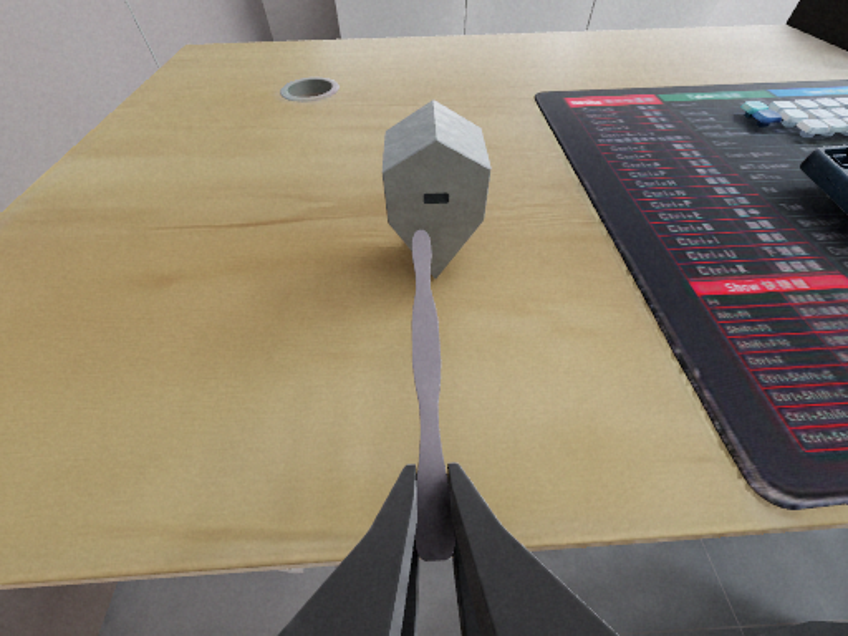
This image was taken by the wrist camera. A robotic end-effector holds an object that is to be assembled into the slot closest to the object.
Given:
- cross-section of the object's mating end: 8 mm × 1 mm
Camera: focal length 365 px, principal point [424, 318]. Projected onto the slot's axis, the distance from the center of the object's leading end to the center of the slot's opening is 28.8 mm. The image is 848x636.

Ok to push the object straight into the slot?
No. Shift the object 8.0 mm to the right and 4.4 mm away from the viewer. Then slide it straight in.

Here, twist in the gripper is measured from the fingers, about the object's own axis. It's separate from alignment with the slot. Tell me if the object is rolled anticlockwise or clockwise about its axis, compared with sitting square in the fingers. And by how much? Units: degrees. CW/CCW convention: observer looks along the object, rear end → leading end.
Hard to tell from this view: probably between 20° clockwise and 8° anticlockwise. I'd look again from closer, or from another side.
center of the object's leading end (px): [420, 230]
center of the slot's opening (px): [436, 198]
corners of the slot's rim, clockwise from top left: [423, 193], [449, 192], [449, 203], [423, 204]
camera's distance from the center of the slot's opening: 18.8 cm
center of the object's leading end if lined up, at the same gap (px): [439, 237]
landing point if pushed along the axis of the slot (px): [419, 191]
